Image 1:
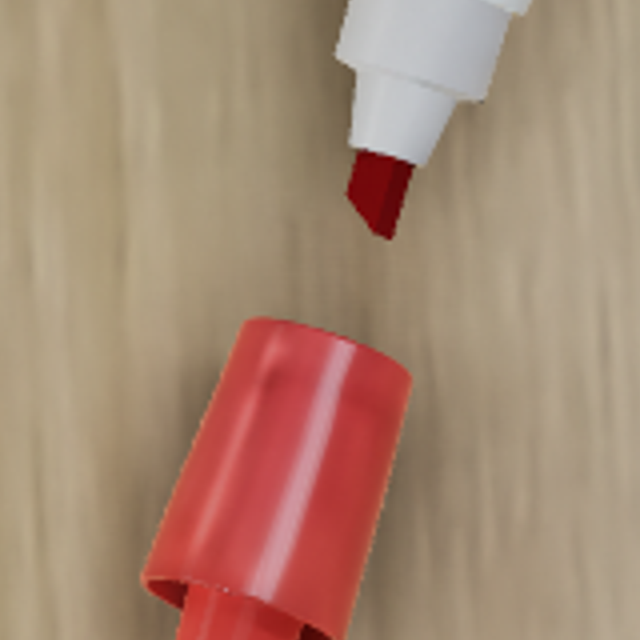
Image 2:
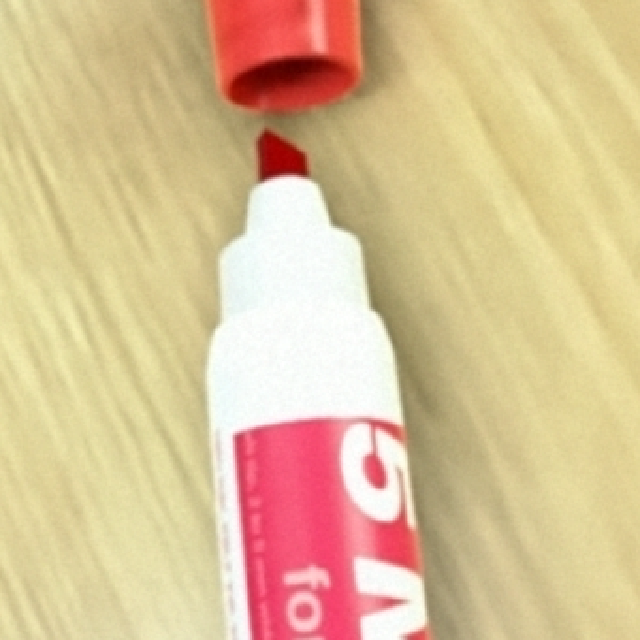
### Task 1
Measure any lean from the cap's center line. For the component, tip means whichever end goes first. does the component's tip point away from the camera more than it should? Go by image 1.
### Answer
yes
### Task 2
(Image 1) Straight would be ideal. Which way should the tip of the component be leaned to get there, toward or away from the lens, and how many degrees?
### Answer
Toward the lens, 10°
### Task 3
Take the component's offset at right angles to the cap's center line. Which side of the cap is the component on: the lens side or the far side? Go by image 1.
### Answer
the lens side
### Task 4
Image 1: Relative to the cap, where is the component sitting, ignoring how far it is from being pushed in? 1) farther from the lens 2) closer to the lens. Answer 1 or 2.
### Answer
2
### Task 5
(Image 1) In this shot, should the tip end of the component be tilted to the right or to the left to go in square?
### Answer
It should be tilted to the left.
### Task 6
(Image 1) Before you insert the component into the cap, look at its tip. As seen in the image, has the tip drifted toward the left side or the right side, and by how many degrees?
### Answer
The right side, 2 degrees
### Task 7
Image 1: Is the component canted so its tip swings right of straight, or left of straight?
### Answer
Right
